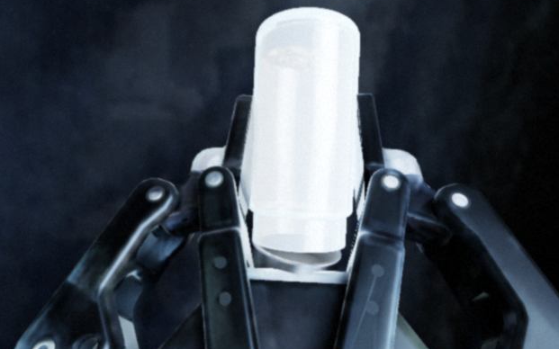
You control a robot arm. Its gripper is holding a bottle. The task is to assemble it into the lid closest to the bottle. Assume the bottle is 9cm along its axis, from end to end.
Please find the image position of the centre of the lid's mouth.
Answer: [296, 244]

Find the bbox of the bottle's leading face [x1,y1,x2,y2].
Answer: [252, 232, 344, 253]

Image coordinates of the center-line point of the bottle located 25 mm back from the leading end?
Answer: [300, 182]

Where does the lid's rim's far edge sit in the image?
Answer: [298, 230]

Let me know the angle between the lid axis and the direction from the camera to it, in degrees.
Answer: 68

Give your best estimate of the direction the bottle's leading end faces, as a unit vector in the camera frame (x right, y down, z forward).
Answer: [-0.04, 1.00, 0.01]

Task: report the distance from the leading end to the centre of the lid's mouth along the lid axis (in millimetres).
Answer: 10.2

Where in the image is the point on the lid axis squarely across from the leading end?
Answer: [299, 224]

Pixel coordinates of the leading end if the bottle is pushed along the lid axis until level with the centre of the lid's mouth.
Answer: [294, 264]

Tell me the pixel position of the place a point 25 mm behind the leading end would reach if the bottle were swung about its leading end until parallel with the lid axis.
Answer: [308, 184]

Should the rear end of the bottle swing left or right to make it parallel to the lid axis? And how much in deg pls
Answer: 7° right

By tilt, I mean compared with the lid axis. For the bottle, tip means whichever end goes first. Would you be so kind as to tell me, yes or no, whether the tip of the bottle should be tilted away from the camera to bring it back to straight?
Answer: Yes

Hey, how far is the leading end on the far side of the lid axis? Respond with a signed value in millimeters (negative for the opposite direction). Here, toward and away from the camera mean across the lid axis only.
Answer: -22.6

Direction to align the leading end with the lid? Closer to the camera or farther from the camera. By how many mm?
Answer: 22.6 mm farther

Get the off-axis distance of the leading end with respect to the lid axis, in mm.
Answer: 22.6
